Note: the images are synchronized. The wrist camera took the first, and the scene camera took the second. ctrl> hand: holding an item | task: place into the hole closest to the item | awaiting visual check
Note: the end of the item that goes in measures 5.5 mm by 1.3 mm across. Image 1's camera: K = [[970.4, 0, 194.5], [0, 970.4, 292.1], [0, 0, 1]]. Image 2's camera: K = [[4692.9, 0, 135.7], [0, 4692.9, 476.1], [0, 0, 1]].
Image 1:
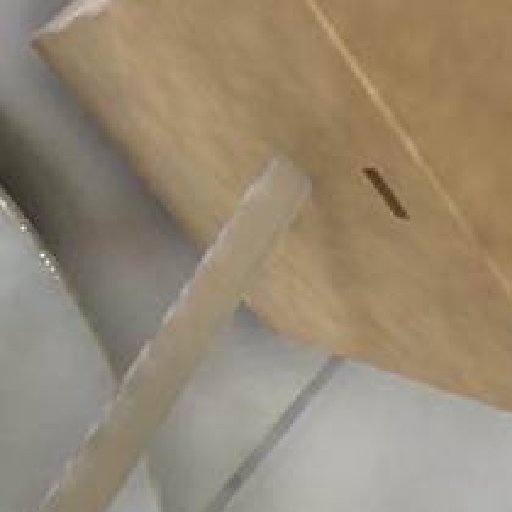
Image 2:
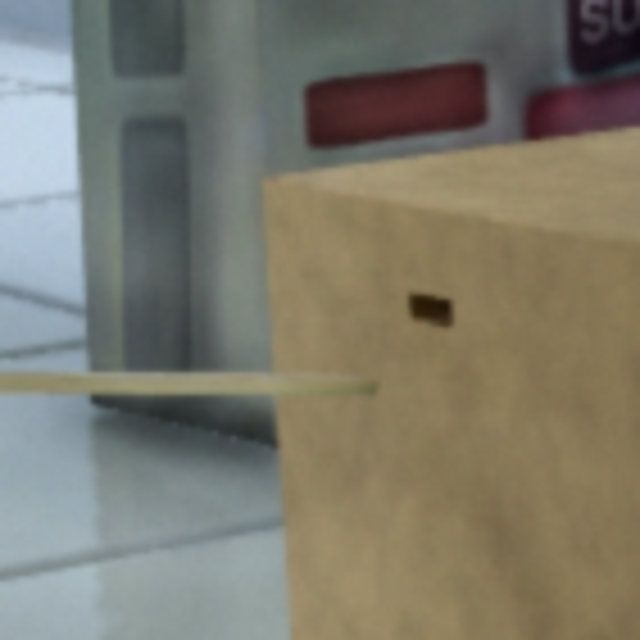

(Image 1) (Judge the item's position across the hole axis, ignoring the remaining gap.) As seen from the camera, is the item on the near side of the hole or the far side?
far

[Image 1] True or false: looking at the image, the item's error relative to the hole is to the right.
False

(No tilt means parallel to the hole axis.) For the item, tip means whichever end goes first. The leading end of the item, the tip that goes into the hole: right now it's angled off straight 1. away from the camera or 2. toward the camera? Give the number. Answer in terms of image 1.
1

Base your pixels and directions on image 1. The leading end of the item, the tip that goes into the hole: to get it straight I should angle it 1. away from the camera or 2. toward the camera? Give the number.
2

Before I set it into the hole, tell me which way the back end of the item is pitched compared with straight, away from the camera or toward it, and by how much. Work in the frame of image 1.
Toward the camera by 6°

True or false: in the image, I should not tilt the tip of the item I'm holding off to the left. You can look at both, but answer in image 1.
True

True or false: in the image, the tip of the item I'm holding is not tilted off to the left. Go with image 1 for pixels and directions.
False

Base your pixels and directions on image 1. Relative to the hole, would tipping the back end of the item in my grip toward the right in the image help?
No
